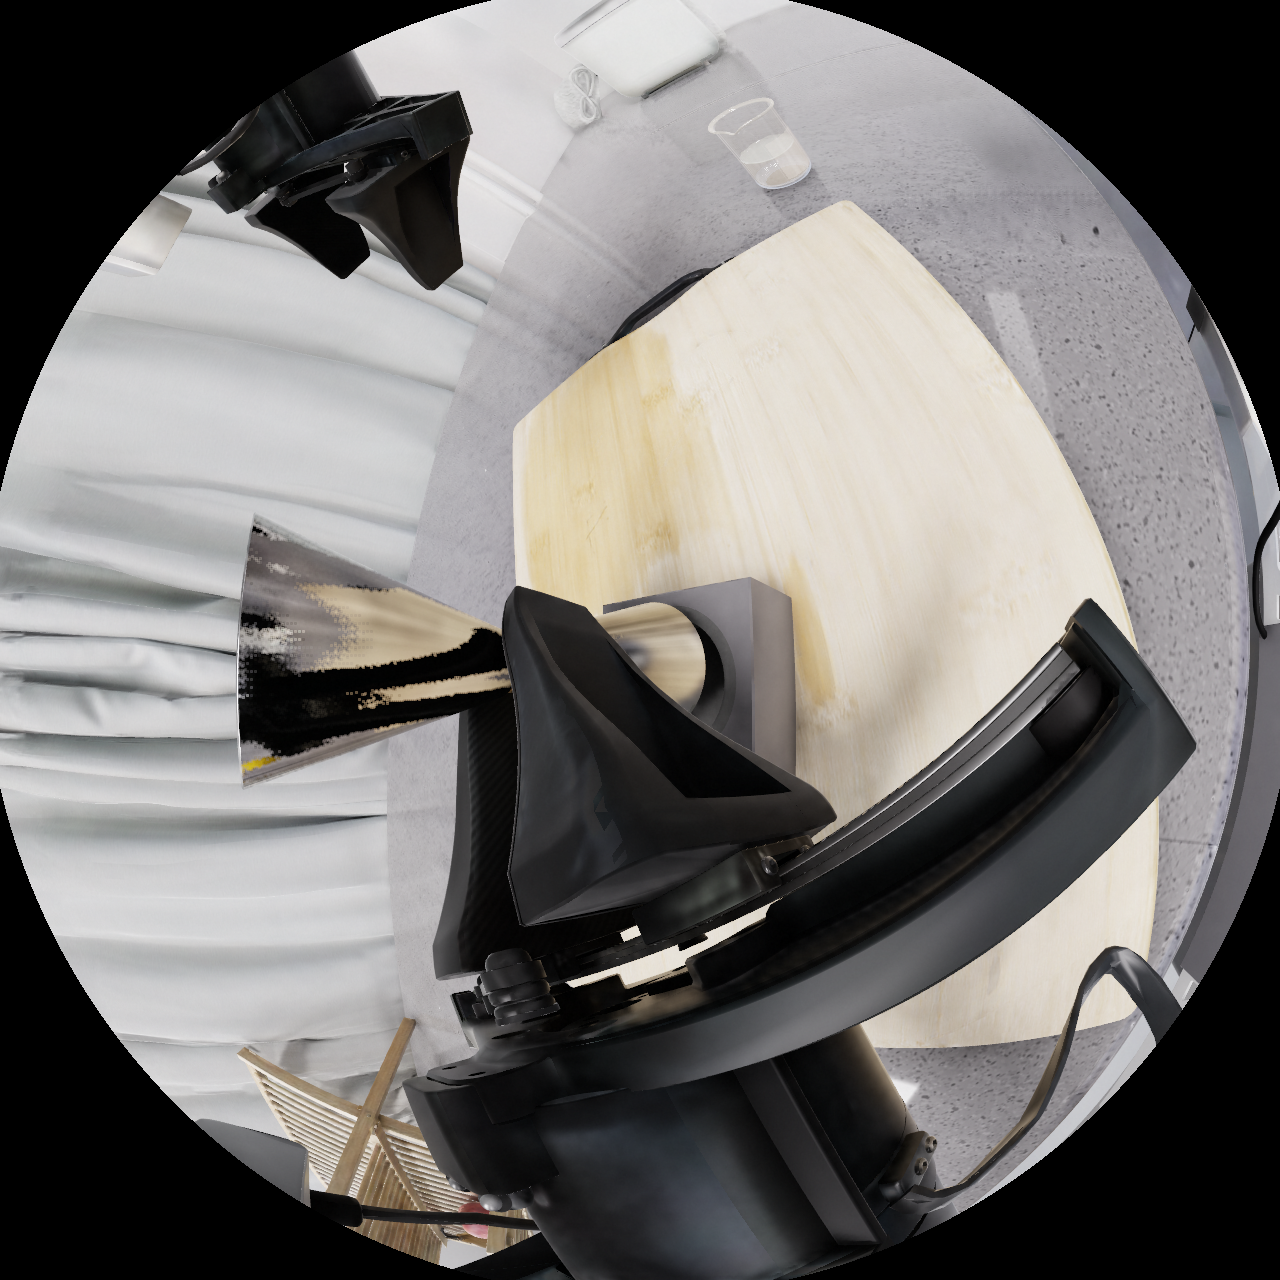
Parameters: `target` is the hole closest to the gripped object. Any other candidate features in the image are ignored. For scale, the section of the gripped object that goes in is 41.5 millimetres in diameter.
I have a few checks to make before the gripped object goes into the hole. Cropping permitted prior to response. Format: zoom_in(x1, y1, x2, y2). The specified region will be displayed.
zoom_in(150, 280, 900, 1030)
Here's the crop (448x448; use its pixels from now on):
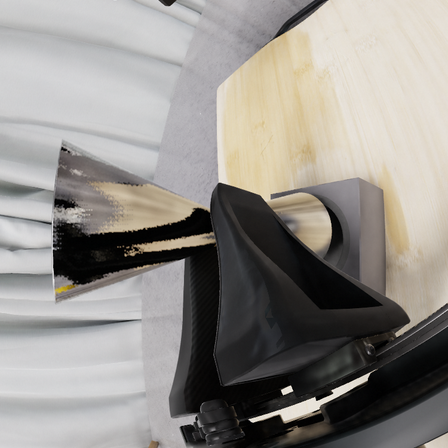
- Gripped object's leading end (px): (298, 231)
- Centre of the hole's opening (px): (308, 241)
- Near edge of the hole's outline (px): (343, 243)
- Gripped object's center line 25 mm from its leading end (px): (264, 230)
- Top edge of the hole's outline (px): (311, 201)
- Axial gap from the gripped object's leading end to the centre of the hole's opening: 5.9 mm
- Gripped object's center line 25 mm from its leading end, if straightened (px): (264, 228)
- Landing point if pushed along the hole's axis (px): (305, 232)

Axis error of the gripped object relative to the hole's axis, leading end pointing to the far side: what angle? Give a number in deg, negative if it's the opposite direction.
2

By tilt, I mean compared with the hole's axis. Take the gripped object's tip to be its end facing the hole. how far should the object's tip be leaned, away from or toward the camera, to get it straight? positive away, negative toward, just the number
-2°

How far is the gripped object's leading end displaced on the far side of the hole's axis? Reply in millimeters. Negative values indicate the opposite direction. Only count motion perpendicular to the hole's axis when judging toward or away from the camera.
2.8

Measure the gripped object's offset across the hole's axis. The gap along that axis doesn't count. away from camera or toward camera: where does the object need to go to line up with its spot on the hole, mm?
toward camera, 2.8 mm

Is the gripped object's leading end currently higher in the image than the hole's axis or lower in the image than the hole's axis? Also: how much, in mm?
Higher, 4.6 mm

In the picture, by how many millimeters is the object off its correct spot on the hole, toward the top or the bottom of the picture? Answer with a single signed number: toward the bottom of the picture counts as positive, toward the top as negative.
-4.6 mm

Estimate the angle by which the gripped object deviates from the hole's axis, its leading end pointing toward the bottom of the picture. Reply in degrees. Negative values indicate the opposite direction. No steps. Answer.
-3

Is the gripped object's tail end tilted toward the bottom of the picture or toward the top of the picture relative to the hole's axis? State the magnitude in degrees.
Down, 3°
